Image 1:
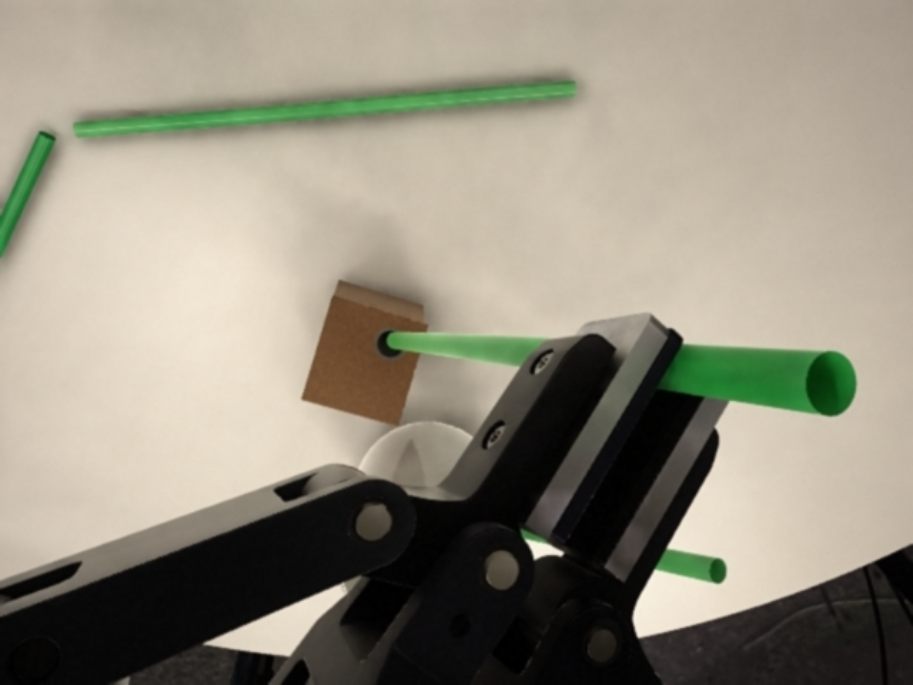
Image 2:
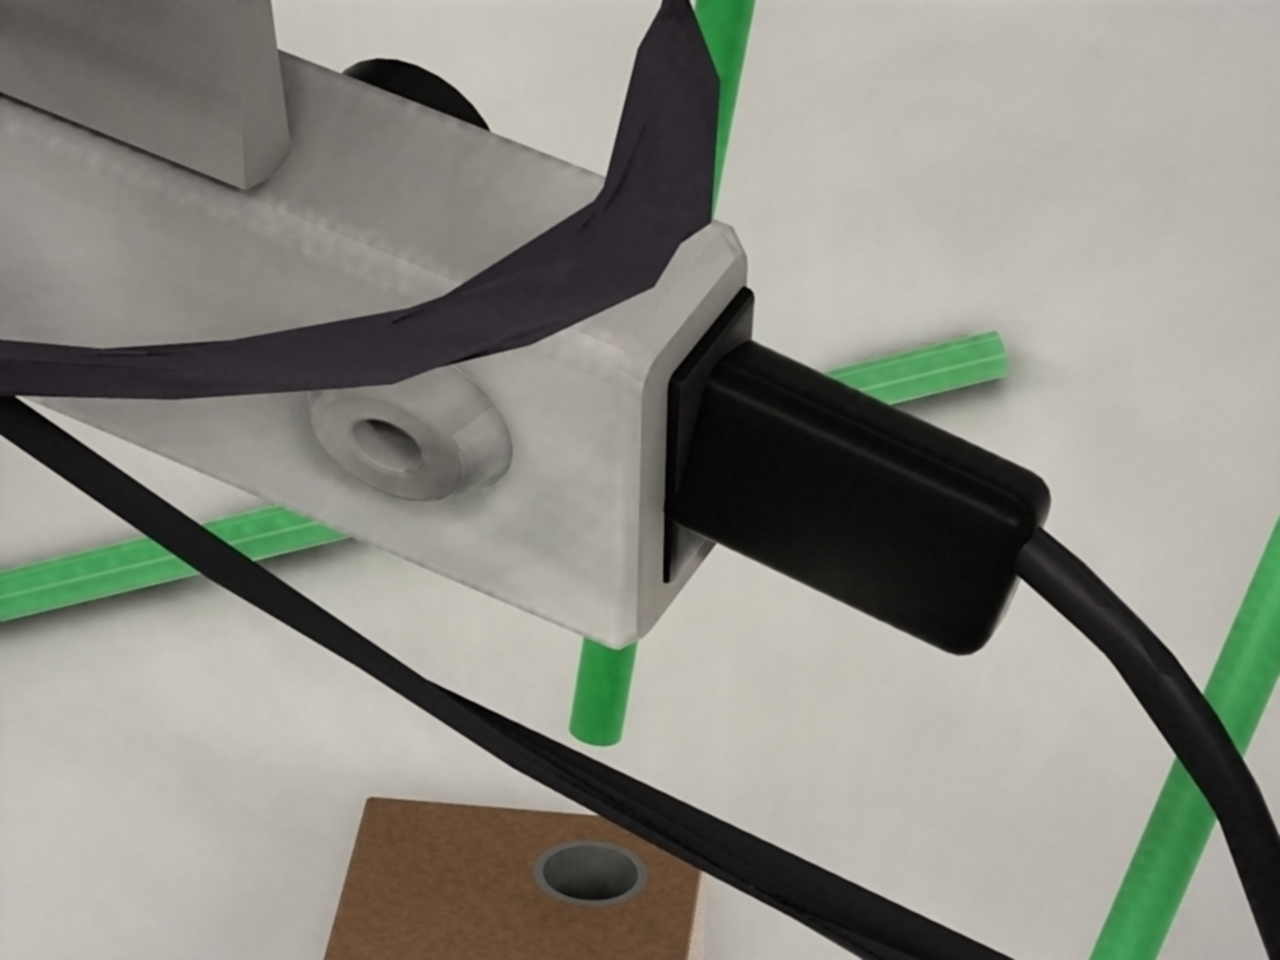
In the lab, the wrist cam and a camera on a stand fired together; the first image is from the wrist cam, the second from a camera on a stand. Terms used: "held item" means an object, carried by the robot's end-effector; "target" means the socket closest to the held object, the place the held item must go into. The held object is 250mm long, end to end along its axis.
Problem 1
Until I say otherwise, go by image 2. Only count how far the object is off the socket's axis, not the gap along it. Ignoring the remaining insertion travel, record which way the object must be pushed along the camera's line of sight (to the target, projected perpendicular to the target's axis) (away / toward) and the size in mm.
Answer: Toward, 2 mm
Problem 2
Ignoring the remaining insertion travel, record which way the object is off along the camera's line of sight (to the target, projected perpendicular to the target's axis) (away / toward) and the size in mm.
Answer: Away, 2 mm
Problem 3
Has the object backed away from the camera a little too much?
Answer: Yes
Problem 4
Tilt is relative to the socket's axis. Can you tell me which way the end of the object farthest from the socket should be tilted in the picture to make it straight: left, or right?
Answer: Left
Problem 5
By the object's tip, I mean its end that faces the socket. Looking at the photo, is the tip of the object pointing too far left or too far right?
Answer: It's pointing too far left.
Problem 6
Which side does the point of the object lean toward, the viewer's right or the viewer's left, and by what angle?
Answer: The viewer's left, 7.7°
